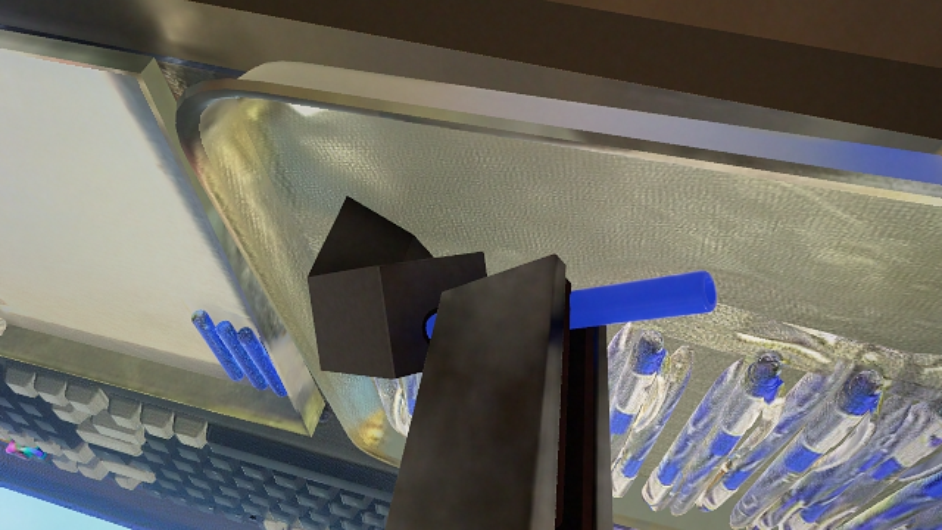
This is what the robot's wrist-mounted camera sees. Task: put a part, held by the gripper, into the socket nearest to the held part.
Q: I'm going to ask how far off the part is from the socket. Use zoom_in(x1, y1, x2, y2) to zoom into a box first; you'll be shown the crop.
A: zoom_in(360, 270, 510, 420)
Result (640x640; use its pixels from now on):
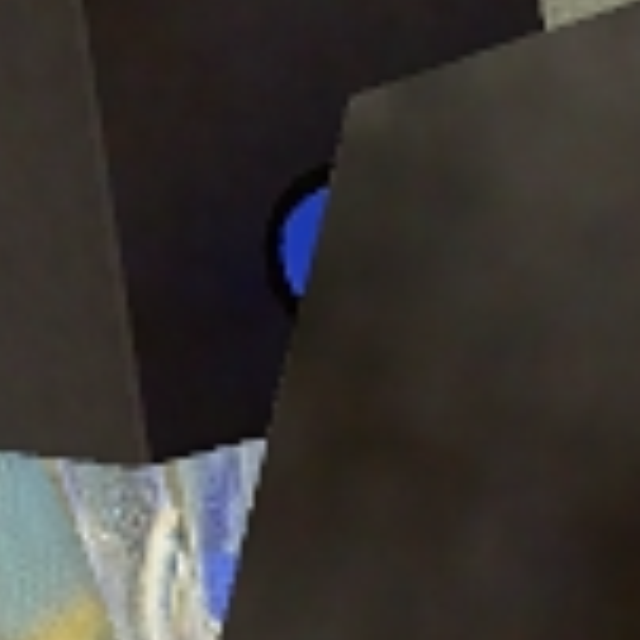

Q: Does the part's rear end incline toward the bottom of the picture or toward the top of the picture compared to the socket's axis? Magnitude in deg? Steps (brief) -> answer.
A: Leading end at [308, 254]
10 mm back along its center line: [474, 232]
If it were straight, that would be at [430, 254]
The difference has a component of 22.1 px toward the top of the picture
At about 22.51 px/mm, that's 22.1 / 22.51 = 1.0 mm
Its rear end leans asin(1.0 / 10) = 6° that way, so its leading end points toward the bottom of the picture
Final answer: up, 6°

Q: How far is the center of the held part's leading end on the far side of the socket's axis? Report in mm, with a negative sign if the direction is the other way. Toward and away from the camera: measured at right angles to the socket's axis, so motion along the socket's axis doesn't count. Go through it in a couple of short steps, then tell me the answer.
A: Leading end at [308, 254], socket at [339, 249]
Gap along the axis ≈ 3.5 mm
Pushed straight in, it lands at [269, 254]
Its miss has a component of 70.2 px nearer to the camera
Scale that way ≈ 17.62 px/mm
Offset = 70.2 / 17.62 = 4.0 mm
Final answer: -4.0

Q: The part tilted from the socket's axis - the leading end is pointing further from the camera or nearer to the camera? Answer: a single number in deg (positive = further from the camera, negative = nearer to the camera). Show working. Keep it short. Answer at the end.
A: Leading end at [308, 254]
10 mm back along its center line: [474, 232]
If it were straight, that would be at [430, 254]
The difference has a component of 48.7 px further from the camera
At about 18.49 px/mm, that's 48.7 / 18.49 = 2.6 mm
Its rear end leans asin(2.6 / 10) = 15° that way, so its leading end points nearer to the camera
Final answer: -15

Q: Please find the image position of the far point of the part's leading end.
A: [350, 255]

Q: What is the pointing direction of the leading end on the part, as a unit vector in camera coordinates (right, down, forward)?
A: [-0.77, 0.16, 0.61]

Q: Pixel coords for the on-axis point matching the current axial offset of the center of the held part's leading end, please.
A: [379, 249]
